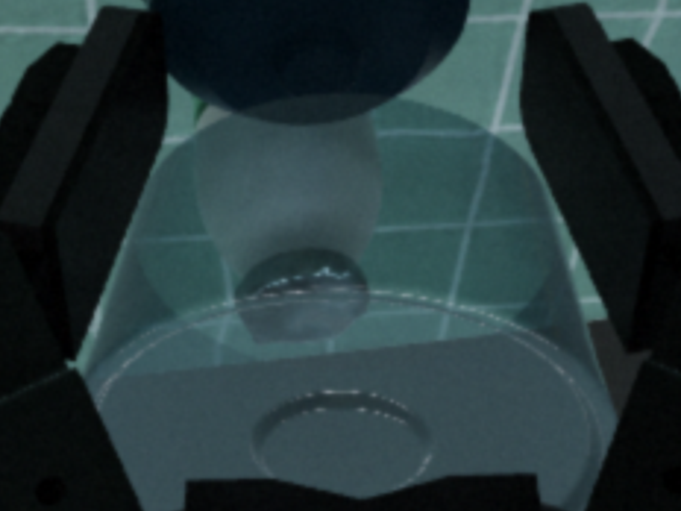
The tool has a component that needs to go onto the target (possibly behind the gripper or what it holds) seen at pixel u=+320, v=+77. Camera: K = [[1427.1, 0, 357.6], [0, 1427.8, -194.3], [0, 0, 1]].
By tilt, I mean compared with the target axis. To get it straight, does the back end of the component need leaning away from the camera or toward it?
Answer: Away from the camera
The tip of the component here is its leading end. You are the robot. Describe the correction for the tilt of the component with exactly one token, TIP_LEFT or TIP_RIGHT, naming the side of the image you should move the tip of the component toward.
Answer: TIP_LEFT
